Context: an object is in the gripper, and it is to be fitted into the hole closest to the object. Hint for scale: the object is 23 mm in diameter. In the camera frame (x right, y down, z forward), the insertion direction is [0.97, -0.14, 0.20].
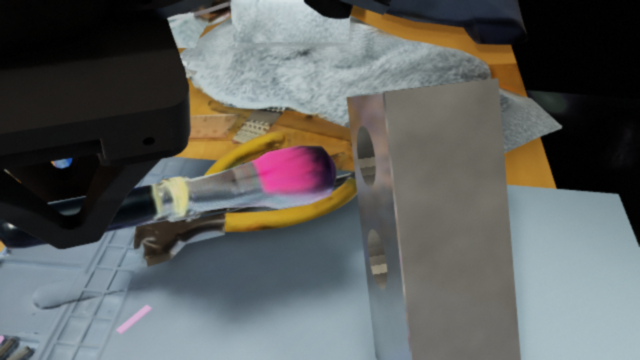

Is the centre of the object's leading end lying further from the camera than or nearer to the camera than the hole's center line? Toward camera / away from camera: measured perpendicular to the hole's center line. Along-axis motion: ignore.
further

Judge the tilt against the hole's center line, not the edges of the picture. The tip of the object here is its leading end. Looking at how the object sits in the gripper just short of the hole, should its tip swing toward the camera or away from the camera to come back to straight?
Its tip should swing 3° toward the camera.

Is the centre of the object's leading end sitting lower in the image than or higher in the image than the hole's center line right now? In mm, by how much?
lower, 3.1 mm

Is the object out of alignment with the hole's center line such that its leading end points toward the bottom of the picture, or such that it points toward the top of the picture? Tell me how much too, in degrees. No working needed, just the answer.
up, 2°

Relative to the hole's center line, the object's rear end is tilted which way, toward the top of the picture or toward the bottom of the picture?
down
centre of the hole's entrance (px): x=365, y=156
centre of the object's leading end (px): x=333, y=169
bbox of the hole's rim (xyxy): [356, 125, 375, 186]
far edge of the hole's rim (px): x=357, y=158
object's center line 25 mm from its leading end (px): x=271, y=180
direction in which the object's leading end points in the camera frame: [0.95, -0.18, 0.25]
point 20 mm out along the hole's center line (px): x=316, y=163
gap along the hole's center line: 12.7 mm
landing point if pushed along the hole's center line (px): x=364, y=164
